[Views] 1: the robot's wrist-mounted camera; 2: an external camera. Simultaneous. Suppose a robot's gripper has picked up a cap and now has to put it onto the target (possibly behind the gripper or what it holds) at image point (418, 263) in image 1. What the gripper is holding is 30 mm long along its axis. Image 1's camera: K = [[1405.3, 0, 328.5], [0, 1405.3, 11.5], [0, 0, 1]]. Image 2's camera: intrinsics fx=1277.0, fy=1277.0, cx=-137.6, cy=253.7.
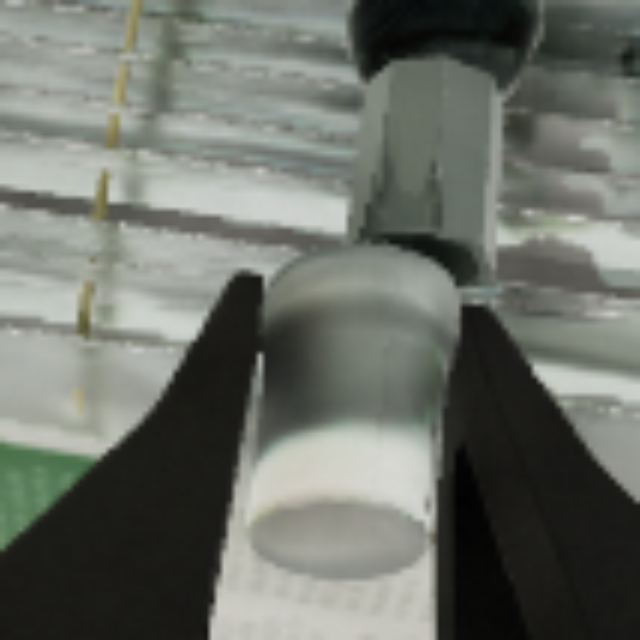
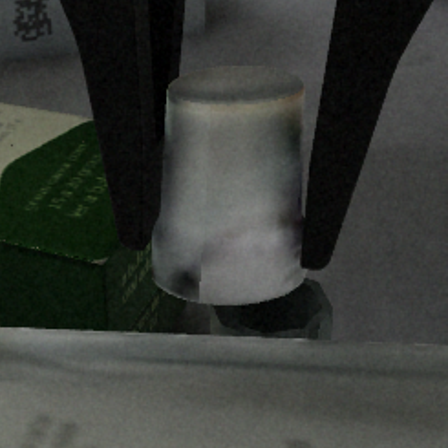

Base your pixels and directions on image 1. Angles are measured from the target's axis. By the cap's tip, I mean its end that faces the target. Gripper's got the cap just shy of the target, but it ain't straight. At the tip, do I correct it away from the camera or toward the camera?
Toward

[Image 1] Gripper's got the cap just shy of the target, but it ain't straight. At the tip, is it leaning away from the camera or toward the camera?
Away

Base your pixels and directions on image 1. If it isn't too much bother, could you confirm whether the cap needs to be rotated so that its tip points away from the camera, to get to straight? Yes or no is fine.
No

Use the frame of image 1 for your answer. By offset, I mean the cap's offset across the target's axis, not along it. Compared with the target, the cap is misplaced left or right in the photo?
Left

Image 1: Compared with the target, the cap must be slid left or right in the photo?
Right
